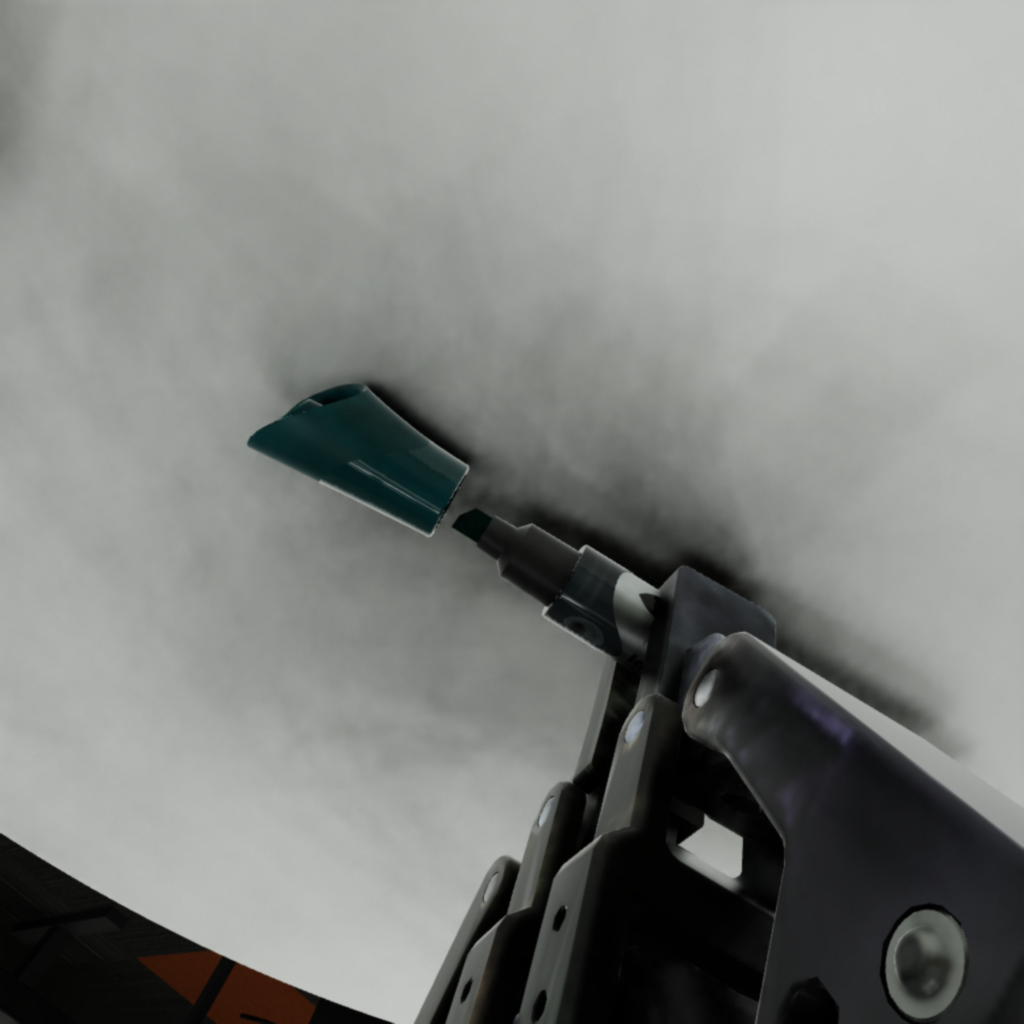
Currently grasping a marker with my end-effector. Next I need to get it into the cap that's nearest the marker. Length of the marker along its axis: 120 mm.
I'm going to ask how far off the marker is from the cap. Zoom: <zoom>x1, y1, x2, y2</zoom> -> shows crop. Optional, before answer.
<zoom>400, 450, 600, 650</zoom>
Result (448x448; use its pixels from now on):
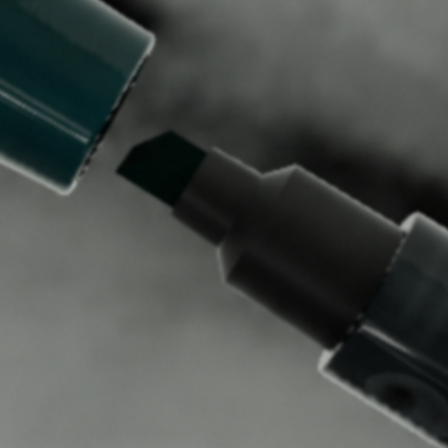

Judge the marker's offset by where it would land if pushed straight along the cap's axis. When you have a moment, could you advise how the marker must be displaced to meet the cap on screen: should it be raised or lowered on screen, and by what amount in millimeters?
Raised, 1.8 mm

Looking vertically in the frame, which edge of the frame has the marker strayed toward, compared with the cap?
The bottom edge

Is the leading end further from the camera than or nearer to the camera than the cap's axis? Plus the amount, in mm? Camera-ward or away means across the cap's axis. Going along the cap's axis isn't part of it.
Unclear from this view: probably between 18.0 mm nearer and 7.0 mm further. I'd look again from closer, or from another side.

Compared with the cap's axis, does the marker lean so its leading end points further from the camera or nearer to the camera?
Further

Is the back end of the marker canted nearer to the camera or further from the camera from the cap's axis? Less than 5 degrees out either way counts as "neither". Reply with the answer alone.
neither

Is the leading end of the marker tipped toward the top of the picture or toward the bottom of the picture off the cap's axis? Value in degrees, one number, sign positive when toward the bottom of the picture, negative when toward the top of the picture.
-2.8

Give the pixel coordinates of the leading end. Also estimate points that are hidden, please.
(128, 149)

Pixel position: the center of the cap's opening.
(112, 116)

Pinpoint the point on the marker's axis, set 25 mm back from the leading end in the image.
(370, 299)

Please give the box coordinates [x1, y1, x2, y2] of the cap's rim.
[75, 50, 149, 182]

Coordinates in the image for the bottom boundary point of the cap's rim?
(74, 183)

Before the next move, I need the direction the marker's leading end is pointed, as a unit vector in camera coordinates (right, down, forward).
[-0.85, -0.53, 0.01]

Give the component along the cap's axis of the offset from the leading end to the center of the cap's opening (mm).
2.8 mm

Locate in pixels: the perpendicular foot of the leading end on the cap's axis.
(139, 131)

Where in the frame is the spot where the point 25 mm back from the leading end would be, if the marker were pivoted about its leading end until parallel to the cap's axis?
(375, 286)

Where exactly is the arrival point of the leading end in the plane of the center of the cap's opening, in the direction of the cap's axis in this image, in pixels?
(101, 134)

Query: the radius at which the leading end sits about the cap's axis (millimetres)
3.2 mm
